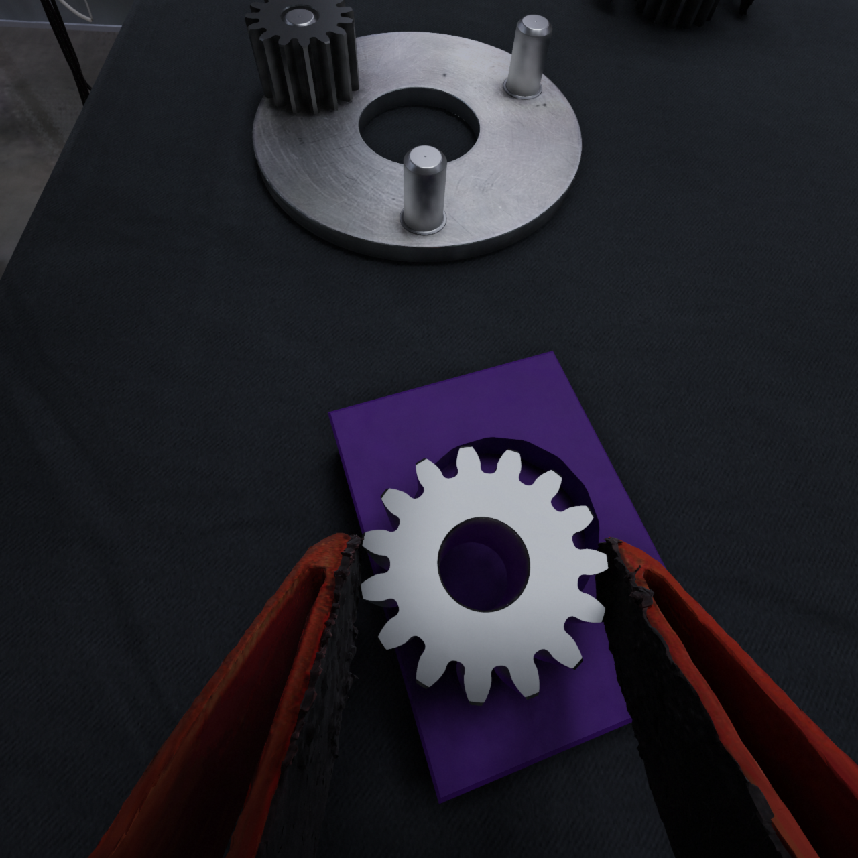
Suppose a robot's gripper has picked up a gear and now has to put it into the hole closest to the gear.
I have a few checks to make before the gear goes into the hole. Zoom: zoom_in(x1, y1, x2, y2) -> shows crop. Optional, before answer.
zoom_in(160, 348, 670, 858)
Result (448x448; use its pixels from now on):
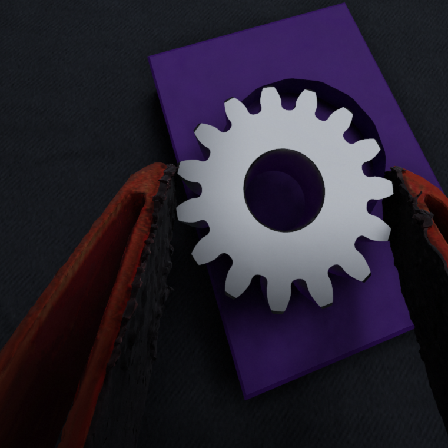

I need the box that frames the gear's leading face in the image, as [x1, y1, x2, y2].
[188, 118, 361, 298]

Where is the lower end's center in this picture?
[274, 201]

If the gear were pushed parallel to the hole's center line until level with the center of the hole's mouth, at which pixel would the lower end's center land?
[270, 206]

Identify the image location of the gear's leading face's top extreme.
[271, 117]

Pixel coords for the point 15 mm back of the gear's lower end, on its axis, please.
[279, 195]

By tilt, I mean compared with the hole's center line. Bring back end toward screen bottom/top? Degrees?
Toward screen top, 3°

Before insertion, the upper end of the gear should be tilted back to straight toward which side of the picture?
Right

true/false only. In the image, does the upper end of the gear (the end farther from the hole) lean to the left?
true

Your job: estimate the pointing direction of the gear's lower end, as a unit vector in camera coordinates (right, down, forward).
[0.01, 0.37, 0.93]

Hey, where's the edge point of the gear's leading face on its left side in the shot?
[187, 201]

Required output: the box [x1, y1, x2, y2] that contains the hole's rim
[220, 78, 385, 243]

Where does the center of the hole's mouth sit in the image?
[302, 154]

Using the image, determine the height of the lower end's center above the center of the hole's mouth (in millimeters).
7.6

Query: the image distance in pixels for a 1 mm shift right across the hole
3.6

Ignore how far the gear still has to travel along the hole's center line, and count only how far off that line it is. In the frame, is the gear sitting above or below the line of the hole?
Below

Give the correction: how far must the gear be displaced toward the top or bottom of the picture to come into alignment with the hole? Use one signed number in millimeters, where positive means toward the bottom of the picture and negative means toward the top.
-13.8 mm

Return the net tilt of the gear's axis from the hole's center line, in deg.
4

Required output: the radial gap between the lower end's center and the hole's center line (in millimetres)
16.7
